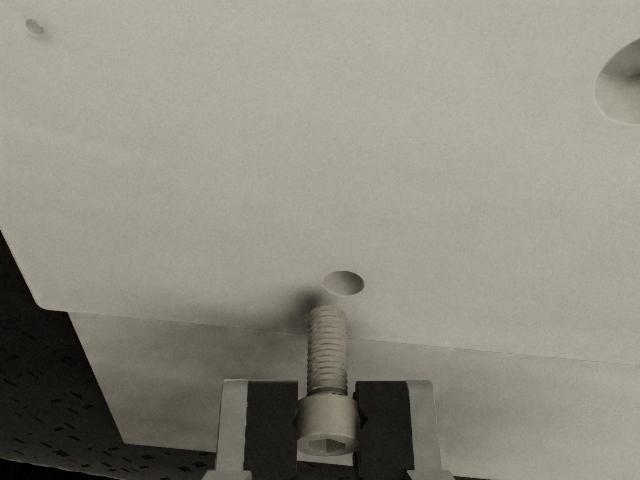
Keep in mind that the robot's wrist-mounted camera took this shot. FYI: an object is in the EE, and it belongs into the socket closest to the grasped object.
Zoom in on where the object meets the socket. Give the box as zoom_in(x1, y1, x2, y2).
zoom_in(180, 210, 450, 480)
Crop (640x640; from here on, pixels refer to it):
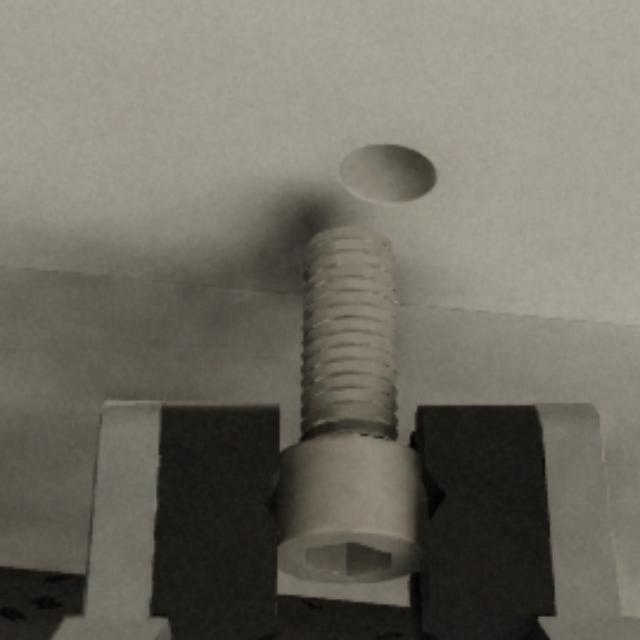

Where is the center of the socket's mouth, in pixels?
(387, 175)

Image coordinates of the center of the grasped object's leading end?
(349, 249)

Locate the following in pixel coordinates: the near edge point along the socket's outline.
(390, 145)

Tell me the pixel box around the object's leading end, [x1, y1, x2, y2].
[303, 226, 395, 271]

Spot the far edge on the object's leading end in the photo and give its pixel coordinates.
(347, 271)

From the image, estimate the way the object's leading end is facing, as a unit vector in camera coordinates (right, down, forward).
[0.01, -0.81, 0.59]

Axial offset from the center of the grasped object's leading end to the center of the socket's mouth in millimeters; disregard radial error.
8.5 mm

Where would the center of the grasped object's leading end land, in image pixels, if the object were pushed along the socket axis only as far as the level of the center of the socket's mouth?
(356, 174)

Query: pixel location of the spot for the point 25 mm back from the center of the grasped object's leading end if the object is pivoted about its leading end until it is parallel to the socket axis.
(326, 508)

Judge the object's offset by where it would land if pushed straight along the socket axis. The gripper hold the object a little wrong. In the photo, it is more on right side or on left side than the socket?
Left side

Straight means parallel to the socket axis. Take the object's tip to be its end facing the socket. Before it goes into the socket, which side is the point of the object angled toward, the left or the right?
It's angled toward the left.

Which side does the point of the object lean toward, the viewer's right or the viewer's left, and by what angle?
The viewer's left, 4°

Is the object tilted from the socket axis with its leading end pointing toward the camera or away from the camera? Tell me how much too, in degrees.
Toward, 5°

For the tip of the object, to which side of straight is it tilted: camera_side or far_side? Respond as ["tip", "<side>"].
["tip", "camera_side"]

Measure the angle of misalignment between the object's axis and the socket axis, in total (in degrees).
6°
